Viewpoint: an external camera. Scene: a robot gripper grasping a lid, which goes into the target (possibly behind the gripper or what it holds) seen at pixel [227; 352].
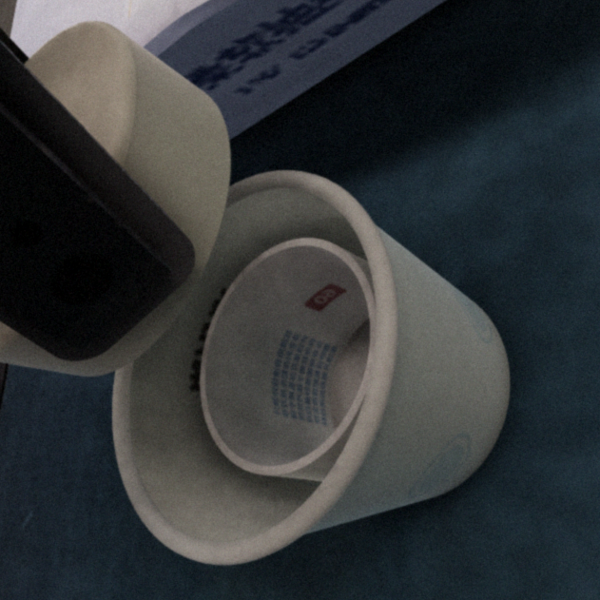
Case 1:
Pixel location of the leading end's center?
(126, 225)
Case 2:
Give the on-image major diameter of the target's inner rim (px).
372 px
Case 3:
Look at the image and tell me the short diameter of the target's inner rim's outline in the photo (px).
240 px
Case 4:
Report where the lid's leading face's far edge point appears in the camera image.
(60, 209)
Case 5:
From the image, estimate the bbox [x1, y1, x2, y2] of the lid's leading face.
[41, 86, 232, 377]
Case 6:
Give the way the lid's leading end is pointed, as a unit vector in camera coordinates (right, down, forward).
[0.61, 0.28, 0.74]
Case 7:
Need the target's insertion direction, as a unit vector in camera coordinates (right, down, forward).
[0.61, 0.27, 0.75]
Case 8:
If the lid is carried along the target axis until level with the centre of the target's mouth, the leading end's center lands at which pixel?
(222, 265)
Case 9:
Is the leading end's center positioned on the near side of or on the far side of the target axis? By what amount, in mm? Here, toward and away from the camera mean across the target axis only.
Far side, 10.5 mm
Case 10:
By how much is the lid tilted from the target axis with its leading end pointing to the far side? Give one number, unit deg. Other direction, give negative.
0
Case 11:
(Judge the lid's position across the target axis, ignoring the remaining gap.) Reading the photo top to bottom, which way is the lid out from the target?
Toward the top
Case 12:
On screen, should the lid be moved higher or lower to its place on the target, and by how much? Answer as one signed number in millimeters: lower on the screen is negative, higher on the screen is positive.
-15.3 mm
